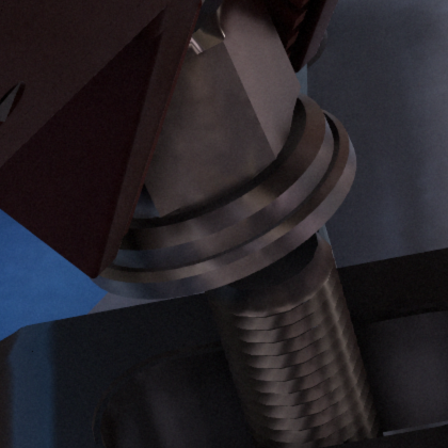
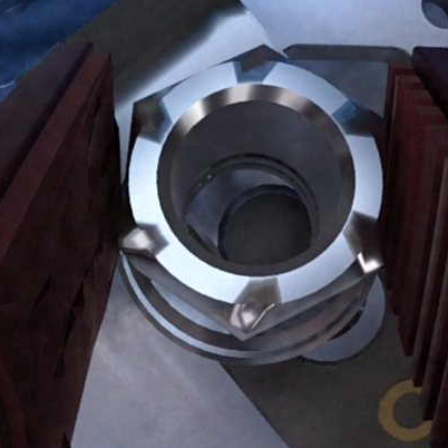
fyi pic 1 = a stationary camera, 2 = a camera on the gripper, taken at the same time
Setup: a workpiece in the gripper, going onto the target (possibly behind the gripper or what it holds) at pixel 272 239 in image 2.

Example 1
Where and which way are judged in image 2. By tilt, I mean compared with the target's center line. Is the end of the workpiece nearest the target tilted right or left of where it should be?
left
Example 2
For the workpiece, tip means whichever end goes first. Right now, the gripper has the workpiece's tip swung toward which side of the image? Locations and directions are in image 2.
Left
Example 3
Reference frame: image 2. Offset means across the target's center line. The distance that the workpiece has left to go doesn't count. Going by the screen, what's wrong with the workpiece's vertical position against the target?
It's high
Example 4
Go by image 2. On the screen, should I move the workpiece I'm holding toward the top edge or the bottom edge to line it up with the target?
bottom
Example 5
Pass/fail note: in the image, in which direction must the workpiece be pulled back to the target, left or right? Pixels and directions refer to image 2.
Right
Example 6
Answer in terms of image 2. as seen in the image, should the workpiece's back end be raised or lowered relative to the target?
it should be lowered.
